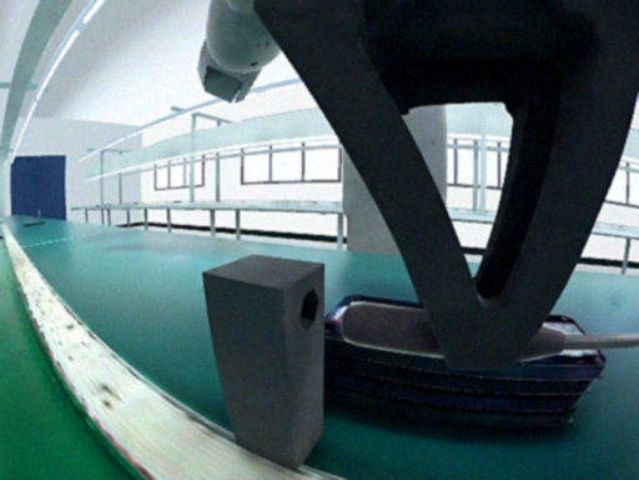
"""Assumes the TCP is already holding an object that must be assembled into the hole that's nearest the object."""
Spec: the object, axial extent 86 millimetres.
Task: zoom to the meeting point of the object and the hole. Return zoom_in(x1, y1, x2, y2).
zoom_in(190, 210, 420, 440)
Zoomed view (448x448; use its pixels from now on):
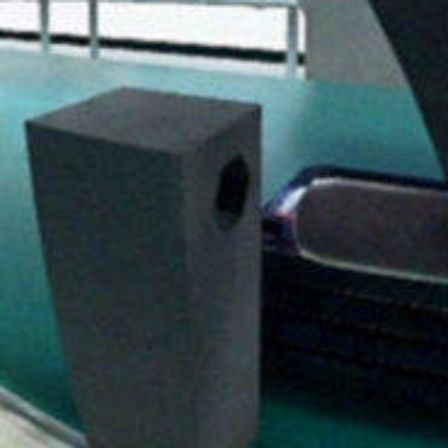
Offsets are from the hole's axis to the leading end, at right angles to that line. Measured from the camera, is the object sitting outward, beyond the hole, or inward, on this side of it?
Inward
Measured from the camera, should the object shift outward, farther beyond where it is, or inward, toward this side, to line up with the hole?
Outward
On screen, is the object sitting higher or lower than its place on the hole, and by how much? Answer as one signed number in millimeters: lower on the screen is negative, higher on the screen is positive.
-1 mm
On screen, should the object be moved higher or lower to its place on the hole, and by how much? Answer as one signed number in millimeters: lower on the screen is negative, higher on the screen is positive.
+1 mm
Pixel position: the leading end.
(300, 216)
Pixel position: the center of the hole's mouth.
(232, 194)
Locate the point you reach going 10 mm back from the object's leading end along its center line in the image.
(381, 229)
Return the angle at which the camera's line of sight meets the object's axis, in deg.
75
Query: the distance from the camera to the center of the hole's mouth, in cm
7.7 cm
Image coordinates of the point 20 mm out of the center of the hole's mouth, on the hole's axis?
(371, 219)
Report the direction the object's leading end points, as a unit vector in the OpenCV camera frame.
[-0.92, -0.08, 0.39]
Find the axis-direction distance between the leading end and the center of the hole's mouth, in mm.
12
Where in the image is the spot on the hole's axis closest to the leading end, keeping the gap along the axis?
(316, 210)
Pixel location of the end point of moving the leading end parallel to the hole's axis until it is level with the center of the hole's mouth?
(209, 197)
